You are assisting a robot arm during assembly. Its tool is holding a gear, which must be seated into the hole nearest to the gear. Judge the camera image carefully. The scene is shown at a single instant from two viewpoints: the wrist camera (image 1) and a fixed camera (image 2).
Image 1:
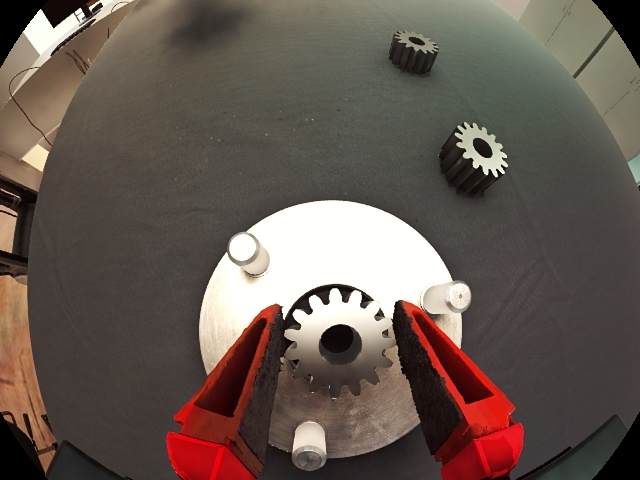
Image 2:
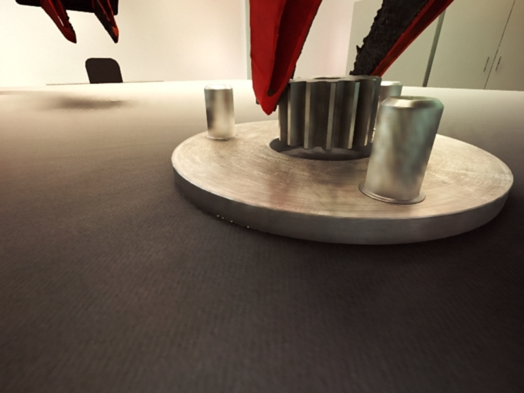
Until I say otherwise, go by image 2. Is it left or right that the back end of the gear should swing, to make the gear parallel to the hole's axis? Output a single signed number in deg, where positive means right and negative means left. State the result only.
1

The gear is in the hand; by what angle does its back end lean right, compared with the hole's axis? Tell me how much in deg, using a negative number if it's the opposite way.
-1

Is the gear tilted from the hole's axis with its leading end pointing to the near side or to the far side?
far side
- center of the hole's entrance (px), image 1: [335, 336]
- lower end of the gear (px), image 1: [337, 337]
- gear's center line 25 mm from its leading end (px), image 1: [340, 345]
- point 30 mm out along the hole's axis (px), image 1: [343, 344]
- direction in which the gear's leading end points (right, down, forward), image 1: [0.02, 0.27, 0.96]
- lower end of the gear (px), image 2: [323, 137]
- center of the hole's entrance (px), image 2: [322, 143]
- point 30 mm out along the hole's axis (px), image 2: [329, 74]
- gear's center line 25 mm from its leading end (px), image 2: [327, 79]
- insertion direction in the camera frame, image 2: [0.01, 0.90, 0.44]
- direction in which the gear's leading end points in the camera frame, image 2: [0.04, 0.89, 0.46]
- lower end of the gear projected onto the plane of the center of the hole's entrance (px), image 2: [322, 143]
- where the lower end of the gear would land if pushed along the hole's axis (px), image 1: [336, 336]
